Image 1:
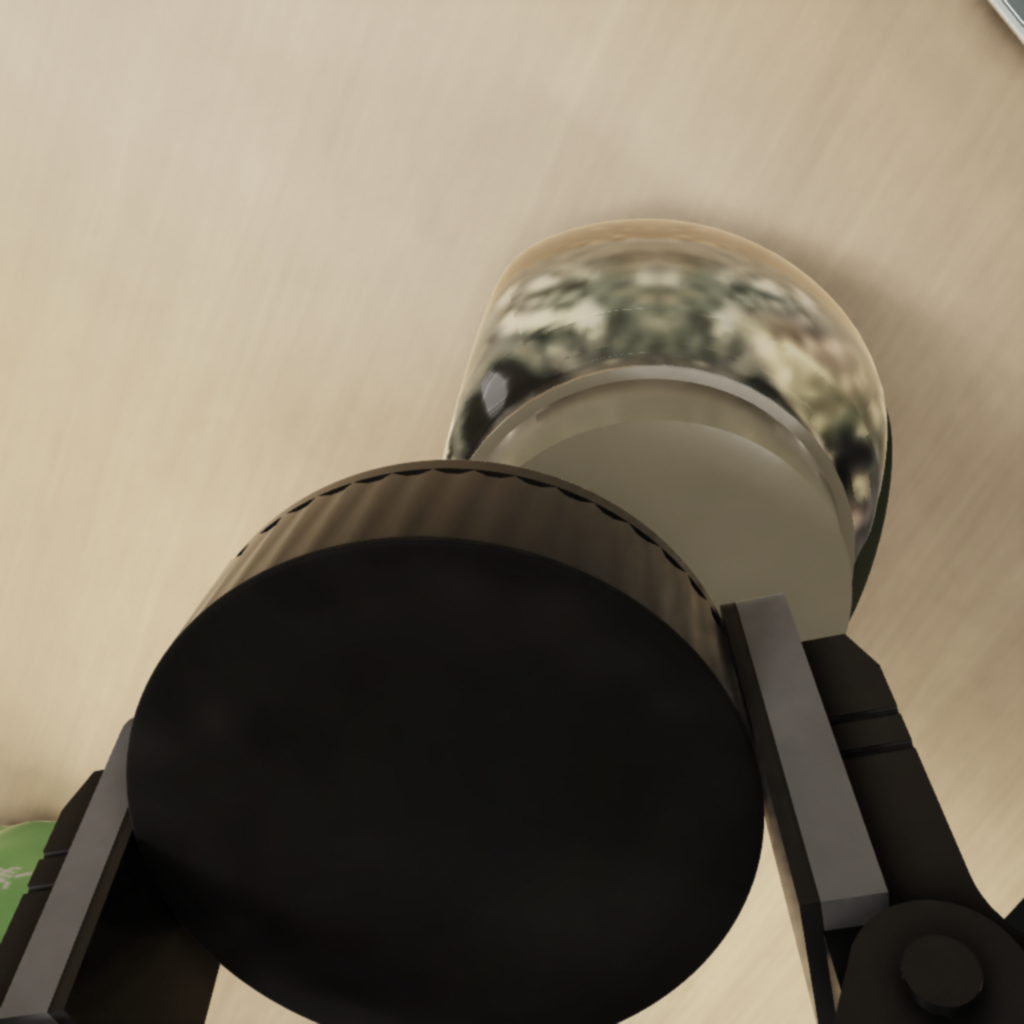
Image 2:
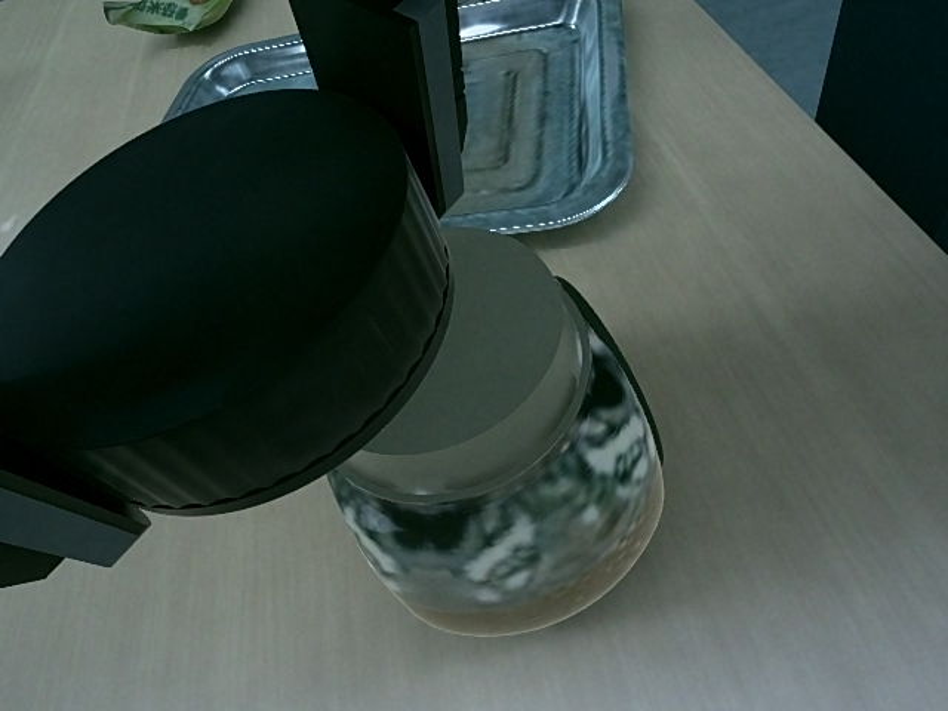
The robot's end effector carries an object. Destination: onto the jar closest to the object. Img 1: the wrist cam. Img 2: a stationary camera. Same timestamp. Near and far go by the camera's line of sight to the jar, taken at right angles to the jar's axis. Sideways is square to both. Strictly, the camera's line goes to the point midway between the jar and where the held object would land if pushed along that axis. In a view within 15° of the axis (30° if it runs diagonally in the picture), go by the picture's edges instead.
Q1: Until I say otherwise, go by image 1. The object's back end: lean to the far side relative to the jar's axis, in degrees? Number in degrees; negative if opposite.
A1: 0

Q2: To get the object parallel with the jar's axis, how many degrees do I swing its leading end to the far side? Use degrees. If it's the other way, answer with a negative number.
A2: 0

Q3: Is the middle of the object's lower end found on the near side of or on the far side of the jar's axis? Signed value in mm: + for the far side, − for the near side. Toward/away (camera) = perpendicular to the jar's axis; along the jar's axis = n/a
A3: 1

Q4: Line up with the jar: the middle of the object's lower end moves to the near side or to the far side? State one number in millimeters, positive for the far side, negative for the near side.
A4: -1
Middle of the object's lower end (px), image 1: (463, 715)
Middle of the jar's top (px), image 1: (649, 609)
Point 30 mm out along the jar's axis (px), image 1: (667, 740)
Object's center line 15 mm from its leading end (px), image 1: (447, 800)
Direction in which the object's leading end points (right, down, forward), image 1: [0.06, -0.39, 0.92]
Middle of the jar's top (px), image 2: (423, 327)
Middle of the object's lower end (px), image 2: (260, 321)
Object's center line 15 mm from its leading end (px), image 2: (203, 255)
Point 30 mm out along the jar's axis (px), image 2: (366, 215)
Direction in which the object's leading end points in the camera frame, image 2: [0.24, 0.56, 0.79]
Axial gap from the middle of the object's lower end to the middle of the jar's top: 26 mm
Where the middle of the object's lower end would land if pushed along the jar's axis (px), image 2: (330, 402)
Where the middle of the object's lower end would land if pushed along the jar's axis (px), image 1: (483, 608)
